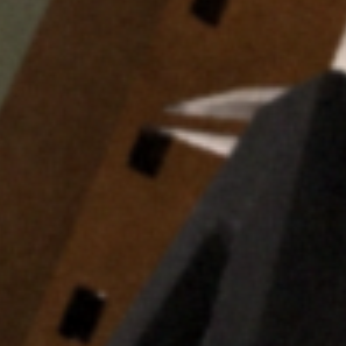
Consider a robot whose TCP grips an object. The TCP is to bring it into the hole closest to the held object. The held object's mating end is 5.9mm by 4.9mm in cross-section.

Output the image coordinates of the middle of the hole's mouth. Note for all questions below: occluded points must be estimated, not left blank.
(149, 150)
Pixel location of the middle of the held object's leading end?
(159, 118)
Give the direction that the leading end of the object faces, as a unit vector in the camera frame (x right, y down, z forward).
[-0.38, 0.07, 0.92]
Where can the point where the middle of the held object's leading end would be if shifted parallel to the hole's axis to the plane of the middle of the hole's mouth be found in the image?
(156, 117)
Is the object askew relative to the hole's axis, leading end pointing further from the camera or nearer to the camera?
further
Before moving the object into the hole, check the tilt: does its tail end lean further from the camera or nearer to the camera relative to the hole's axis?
nearer
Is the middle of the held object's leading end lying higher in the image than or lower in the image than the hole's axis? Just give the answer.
higher
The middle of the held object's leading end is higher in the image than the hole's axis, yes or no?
yes
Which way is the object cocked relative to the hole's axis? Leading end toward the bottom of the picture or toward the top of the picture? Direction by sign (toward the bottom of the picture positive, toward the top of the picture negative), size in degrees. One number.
0
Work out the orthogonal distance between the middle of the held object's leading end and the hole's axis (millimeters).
4.8 mm
